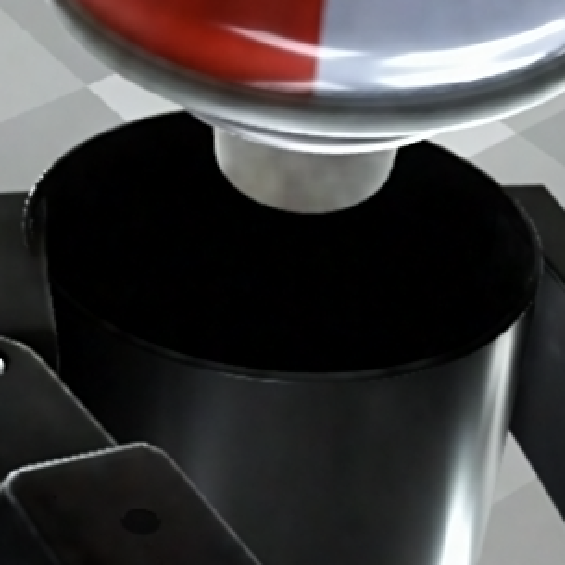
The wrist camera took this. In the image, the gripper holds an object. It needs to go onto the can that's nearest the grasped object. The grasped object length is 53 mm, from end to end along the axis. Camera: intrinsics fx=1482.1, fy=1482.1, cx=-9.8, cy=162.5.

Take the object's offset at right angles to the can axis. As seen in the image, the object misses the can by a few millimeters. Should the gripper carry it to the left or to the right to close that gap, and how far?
To the right, 1.9 mm

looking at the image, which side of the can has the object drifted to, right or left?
left

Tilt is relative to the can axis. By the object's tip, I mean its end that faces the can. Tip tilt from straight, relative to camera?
11° away from the camera.

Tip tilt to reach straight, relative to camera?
11° toward the camera.

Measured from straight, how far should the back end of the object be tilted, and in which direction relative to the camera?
11°, away from the camera

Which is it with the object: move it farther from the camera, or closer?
Move it closer to the camera, 3.9 mm.
